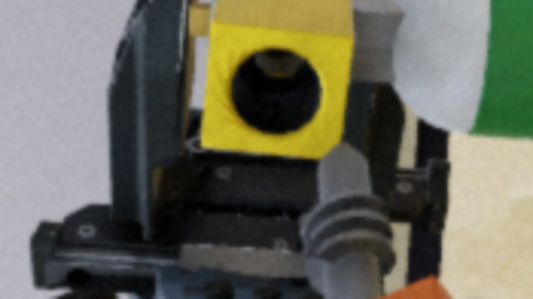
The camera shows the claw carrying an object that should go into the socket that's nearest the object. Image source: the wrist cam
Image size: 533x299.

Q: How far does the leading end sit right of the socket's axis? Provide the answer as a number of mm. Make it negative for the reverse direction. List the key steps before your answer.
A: Leading end at [341, 148], socket at [275, 93]
Gap along the axis ≈ 2.9 mm
Pushed straight in, it lands at [341, 140]
Its miss has a component of 64.9 px right
Scale that way ≈ 7.02 px/mm
Offset = 64.9 / 7.02 = 9.2 mm
Answer: 9.2
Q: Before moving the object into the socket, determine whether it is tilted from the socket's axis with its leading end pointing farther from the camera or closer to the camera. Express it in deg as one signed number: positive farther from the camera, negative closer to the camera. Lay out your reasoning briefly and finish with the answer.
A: Leading end at [341, 148]
30 mm back along its center line: [353, 297]
If it were straight, that would be at [348, 245]
The difference has a component of 56.1 px farther from the camera
At about 7.14 px/mm, that's 56.1 / 7.14 = 7.9 mm
Its rear end leans asin(7.9 / 30) = 15° that way, so its leading end points closer to the camera
Answer: -15
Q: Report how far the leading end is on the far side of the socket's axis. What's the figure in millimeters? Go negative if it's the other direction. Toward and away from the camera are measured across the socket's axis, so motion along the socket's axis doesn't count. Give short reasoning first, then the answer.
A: Leading end at [341, 148], socket at [275, 93]
Gap along the axis ≈ 2.9 mm
Pushed straight in, it lands at [341, 140]
Its miss has a component of 48.2 px farther from the camera
Scale that way ≈ 6.52 px/mm
Offset = 48.2 / 6.52 = 7.4 mm
Answer: 7.4
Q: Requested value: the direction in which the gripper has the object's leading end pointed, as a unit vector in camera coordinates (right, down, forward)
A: [-0.08, -0.64, 0.76]
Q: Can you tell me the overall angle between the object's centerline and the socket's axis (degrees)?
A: 15
